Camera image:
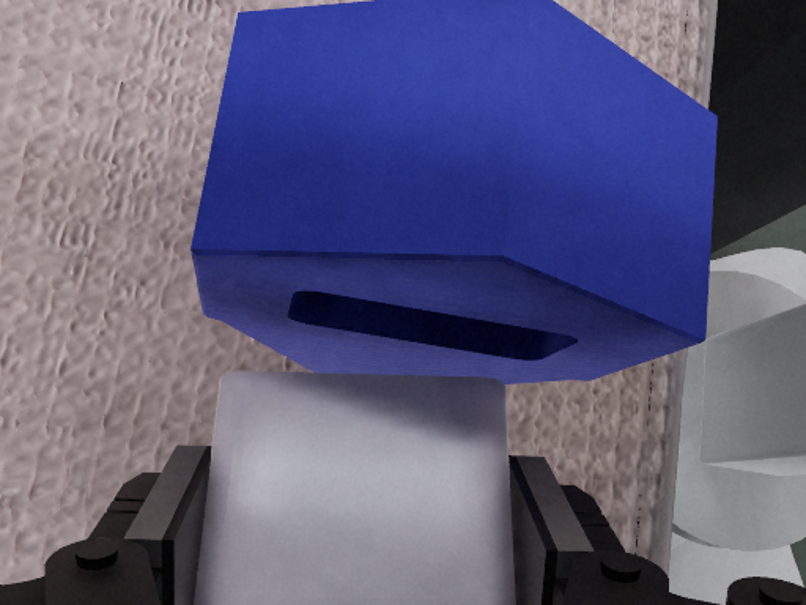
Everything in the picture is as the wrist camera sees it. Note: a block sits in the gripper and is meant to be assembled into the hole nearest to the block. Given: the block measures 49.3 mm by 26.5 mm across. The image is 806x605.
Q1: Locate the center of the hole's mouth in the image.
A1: (427, 328)
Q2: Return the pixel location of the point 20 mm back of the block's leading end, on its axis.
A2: (359, 512)
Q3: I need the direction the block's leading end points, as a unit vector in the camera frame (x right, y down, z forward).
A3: [0.01, -0.88, 0.48]
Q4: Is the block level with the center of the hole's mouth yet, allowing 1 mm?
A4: no
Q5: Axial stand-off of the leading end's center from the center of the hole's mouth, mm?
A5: 15 mm
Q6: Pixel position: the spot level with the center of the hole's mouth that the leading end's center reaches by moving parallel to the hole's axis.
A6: (374, 325)
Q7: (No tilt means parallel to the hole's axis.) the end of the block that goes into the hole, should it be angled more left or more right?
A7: right
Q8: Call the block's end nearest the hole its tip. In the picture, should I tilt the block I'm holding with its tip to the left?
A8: No
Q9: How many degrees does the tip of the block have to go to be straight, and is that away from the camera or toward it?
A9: 15°, toward the camera
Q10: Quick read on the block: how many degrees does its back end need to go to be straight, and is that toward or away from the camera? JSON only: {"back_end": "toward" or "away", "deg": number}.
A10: {"back_end": "away", "deg": 15}
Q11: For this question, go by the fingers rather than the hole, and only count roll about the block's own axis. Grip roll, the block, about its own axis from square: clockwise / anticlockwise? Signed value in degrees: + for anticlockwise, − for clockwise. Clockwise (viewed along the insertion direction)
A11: 1
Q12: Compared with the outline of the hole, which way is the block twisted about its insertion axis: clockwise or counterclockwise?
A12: It's twisted counterclockwise.
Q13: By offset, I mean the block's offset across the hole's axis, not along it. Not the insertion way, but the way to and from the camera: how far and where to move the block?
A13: 3 mm closer to the camera
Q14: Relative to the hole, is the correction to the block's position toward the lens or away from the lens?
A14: Toward the lens
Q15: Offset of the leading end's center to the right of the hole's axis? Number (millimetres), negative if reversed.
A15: -10
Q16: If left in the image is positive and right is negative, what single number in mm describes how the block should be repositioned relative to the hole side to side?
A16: -10 mm
